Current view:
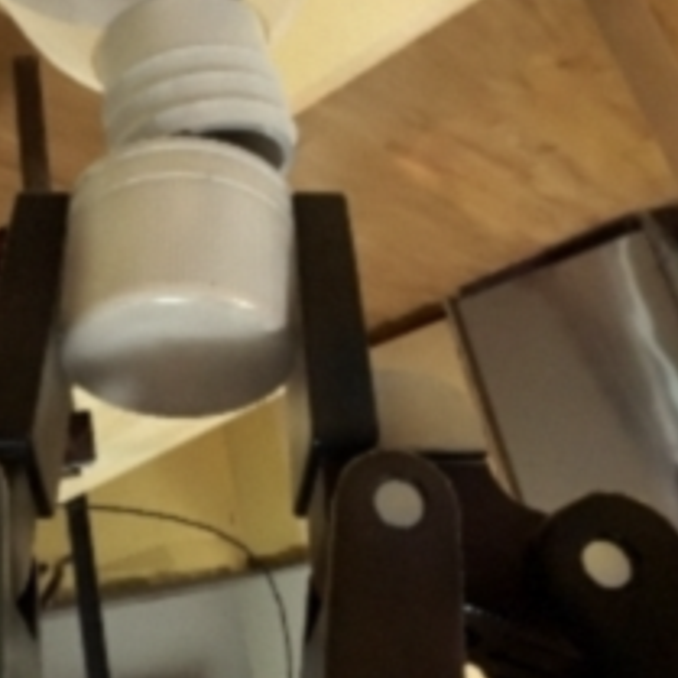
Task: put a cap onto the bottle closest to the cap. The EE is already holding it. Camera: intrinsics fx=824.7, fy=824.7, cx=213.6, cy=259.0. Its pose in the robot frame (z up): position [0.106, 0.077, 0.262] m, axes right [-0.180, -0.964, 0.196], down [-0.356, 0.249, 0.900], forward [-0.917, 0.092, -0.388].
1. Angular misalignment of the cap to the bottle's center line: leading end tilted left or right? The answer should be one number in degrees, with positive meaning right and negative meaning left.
10
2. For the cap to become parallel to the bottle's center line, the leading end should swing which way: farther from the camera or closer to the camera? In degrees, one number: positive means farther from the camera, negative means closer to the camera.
-17
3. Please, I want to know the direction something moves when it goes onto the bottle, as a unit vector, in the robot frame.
[0.00, 0.00, -1.00]
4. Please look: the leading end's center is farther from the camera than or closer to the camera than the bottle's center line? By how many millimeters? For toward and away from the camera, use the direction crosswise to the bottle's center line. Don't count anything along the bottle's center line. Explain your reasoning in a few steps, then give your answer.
Leading end at (183, 221), bottle at (208, 173)
Gap along the axis ≈ 5.4 mm
Pushed straight on, it lands at (176, 188)
Its miss has a component of 8.1 px farther from the camera
Scale that way ≈ 3.4 px/mm
Offset = 8.1 / 3.4 = 2.4 mm
So: 2.4 mm farther
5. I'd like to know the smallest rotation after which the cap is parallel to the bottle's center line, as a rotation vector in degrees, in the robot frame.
[8, -18, 0]
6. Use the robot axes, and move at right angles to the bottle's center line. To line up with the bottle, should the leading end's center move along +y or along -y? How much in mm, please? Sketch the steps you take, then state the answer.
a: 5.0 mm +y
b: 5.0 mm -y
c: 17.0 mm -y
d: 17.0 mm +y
Move right ≈ 4.8 mm, along [-0.11, -0.99, 0.00]
Move farther from the camera ≈ -2.4 mm, along [-0.99, 0.11, 0.00]
y: 4.8 × -0.99 + -2.4 × 0.11 = -5.0 mm
So: b
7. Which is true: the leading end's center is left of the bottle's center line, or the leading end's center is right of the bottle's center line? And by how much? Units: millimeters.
4.8 mm left
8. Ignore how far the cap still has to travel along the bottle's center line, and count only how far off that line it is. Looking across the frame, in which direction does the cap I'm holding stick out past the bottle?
To the left.
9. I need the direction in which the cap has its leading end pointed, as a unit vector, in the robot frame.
[-0.31, -0.14, -0.94]
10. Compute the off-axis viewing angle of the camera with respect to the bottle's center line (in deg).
61
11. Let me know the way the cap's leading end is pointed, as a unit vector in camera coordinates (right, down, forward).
[0.00, -0.77, 0.64]
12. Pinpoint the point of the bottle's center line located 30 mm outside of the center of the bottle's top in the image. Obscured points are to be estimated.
(254, 378)
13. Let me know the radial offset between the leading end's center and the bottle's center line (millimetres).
5.4
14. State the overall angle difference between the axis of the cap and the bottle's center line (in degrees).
20
